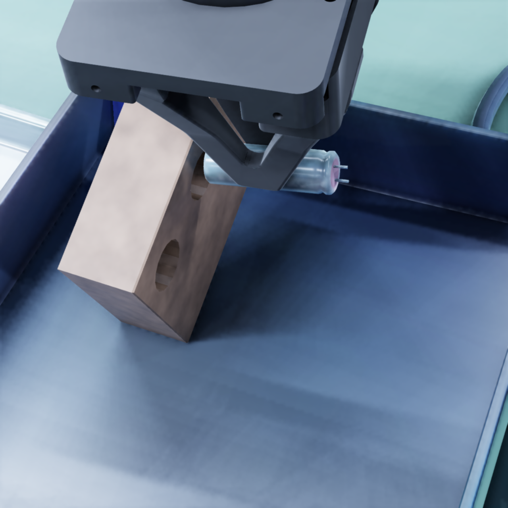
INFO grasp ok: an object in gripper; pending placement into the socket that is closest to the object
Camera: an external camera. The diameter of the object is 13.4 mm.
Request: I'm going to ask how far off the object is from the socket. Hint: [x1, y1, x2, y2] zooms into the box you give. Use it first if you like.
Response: [130, 40, 350, 260]
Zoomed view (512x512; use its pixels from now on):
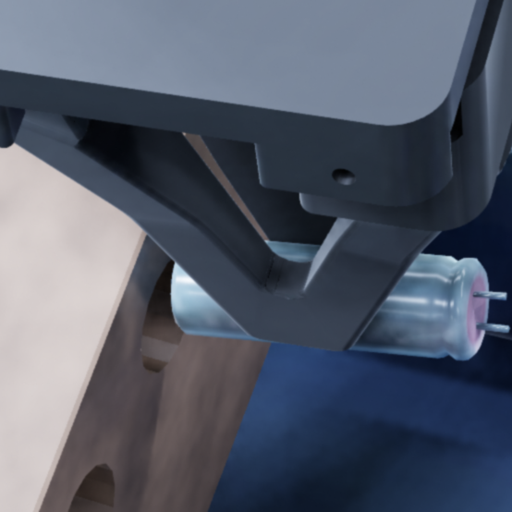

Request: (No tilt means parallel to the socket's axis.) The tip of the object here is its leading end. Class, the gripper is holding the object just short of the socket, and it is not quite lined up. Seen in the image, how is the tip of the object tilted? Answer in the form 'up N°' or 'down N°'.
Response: down 10°

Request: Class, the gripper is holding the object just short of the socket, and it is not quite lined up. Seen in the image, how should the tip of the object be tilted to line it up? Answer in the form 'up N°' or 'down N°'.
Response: up 10°

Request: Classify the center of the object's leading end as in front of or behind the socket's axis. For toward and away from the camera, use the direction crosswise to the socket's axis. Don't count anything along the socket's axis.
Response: In front

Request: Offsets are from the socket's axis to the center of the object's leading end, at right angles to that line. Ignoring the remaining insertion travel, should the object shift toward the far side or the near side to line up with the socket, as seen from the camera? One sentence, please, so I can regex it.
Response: It should shift toward the far side.

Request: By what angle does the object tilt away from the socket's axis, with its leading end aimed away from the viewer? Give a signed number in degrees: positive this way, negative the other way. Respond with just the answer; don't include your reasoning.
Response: 1

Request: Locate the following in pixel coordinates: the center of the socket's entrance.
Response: (168, 313)

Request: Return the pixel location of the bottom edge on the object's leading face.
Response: (181, 334)

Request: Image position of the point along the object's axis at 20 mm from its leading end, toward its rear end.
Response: (327, 296)

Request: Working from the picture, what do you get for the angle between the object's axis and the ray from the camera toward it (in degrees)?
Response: 70

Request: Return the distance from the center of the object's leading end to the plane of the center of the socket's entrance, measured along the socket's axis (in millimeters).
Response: 3.8

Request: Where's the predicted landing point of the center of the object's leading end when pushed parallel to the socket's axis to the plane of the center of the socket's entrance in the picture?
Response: (161, 276)
